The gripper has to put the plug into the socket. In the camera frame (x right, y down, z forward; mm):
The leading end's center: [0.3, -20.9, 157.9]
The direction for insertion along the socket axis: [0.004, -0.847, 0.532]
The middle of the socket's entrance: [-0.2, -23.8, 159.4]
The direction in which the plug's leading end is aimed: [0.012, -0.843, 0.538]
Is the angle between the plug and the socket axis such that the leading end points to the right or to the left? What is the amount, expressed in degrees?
0°

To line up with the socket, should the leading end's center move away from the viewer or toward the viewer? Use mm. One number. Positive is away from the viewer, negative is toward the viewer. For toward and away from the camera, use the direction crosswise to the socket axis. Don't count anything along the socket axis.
-0.3

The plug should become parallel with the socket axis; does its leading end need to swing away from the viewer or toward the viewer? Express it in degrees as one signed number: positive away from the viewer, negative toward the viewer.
0
